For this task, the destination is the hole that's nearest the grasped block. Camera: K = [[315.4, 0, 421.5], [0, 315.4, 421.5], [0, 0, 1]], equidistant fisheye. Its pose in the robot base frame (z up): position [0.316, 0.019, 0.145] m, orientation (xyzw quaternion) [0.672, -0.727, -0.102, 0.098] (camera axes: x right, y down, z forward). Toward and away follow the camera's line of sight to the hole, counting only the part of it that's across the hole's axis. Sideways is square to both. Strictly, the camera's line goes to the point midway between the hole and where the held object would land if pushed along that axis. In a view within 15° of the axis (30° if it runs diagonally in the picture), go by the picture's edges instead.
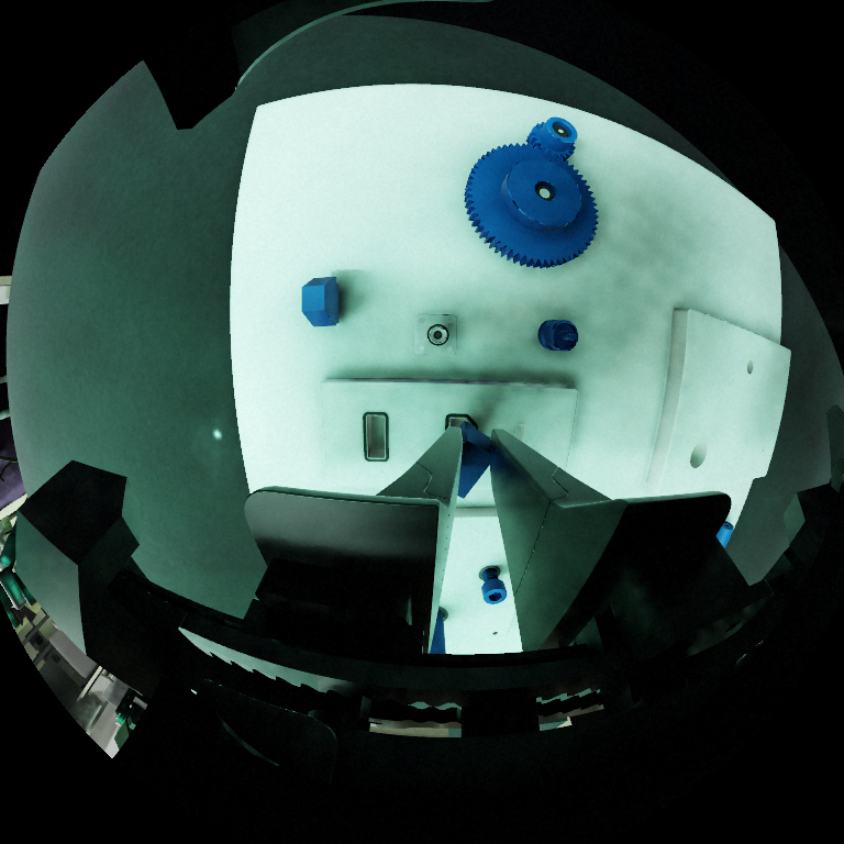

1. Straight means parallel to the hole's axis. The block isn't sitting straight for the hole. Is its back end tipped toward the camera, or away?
Away
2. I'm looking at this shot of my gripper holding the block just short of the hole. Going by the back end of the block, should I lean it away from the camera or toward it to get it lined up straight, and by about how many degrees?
Toward the camera, 4°
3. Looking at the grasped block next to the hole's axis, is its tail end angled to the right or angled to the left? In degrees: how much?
6 degrees left
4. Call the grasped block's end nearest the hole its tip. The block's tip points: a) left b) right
b
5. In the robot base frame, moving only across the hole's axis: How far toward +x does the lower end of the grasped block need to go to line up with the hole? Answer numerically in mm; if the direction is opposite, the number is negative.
-0.5
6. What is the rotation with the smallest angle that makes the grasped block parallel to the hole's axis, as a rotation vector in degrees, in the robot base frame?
[4, 5, 0]
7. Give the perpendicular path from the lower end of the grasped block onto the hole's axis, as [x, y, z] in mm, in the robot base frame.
[-0.5, 0.0, 0.0]
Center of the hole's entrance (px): (460, 438)
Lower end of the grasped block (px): (461, 440)
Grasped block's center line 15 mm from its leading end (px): (463, 456)
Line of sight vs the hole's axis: 21 degrees
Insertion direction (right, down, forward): [-0.01, -0.28, 0.96]
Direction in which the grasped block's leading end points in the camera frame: [0.06, -0.37, 0.93]
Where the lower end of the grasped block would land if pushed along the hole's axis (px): (460, 437)
